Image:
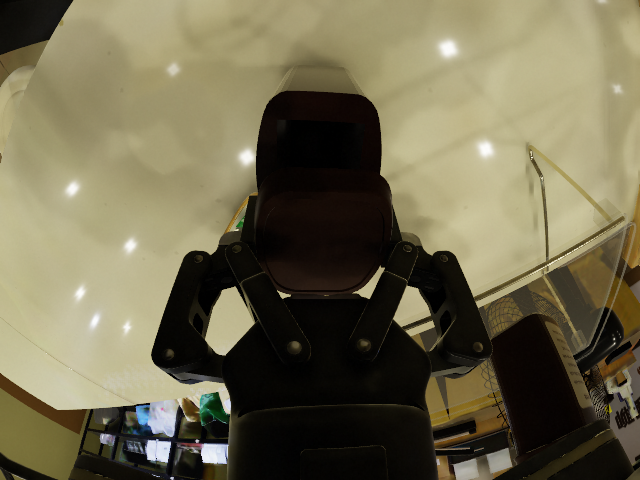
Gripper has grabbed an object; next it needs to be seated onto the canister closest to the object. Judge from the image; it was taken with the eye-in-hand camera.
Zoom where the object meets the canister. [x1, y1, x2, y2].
[220, 10, 600, 390]
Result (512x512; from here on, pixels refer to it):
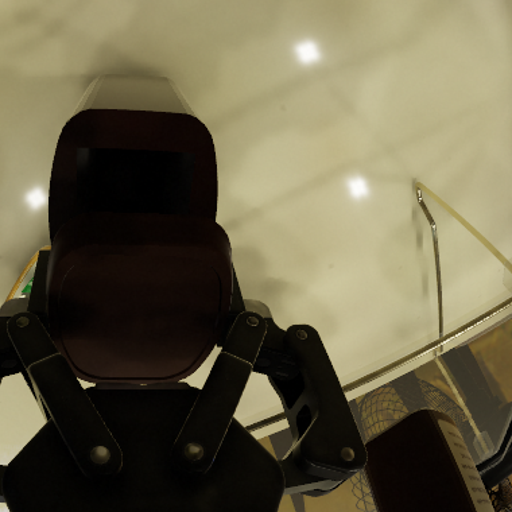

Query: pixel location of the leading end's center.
[136, 305]

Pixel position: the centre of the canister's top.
[131, 226]

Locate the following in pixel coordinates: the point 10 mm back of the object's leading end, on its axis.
[137, 326]

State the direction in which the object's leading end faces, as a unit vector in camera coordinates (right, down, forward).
[-0.03, -0.81, 0.59]

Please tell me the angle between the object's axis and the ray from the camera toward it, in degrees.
53.3

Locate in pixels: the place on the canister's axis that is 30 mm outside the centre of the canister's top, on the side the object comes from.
[132, 270]

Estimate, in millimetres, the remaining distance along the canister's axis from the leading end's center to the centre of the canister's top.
13.1 mm

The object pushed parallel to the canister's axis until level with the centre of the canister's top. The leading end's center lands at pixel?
[136, 286]

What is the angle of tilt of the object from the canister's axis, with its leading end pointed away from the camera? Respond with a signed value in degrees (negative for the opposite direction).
-13.7

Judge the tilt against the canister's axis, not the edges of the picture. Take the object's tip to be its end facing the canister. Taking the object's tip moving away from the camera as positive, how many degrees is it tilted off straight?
-13.7°

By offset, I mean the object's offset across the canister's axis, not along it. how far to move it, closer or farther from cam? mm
closer, 28.8 mm

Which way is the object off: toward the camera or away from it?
Away from the camera, 28.8 mm.
